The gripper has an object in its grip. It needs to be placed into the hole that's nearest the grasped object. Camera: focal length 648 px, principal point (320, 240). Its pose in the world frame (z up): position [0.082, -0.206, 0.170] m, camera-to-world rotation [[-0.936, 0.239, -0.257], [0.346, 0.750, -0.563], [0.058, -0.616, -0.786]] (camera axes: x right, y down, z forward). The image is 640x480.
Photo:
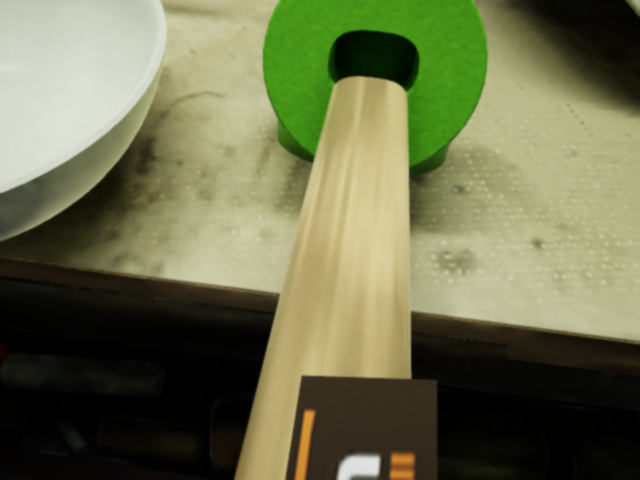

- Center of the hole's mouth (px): (373, 66)
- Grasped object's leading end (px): (368, 103)
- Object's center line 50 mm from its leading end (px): (358, 186)
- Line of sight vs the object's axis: 21°
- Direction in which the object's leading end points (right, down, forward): [0.11, -0.54, 0.83]
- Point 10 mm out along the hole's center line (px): (372, 73)
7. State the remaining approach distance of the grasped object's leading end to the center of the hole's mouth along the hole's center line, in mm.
Unclear from nearly end-on: probably 0 to 20 mm. A side view would settle it.
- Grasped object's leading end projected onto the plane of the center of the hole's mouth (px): (368, 100)
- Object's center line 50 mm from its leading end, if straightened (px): (361, 154)
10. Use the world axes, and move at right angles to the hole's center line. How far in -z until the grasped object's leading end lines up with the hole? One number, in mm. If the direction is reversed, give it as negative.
-8.6
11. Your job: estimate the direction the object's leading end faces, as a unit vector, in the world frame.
[-0.44, -0.84, -0.31]
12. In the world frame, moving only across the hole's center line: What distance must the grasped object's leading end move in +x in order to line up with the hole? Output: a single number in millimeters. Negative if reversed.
-1.9
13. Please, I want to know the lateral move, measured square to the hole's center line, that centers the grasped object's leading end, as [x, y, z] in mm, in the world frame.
[-1.9, -3.9, 8.6]
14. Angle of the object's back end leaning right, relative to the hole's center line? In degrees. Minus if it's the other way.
-1
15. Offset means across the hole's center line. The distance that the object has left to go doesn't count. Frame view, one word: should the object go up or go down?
up
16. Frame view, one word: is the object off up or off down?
down
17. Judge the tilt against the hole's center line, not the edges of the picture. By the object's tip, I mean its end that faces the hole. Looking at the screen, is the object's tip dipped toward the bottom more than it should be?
No
